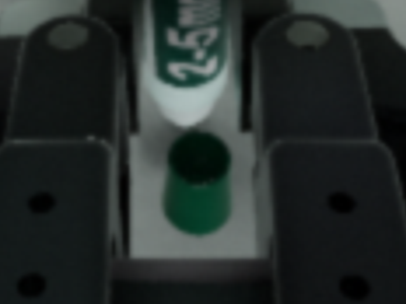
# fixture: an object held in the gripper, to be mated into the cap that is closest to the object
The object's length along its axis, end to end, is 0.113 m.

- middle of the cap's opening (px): [199, 158]
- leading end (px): [189, 120]
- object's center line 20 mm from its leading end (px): [189, 79]
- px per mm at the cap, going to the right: 4.1
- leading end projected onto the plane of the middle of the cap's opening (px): [188, 158]
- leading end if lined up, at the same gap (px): [201, 120]
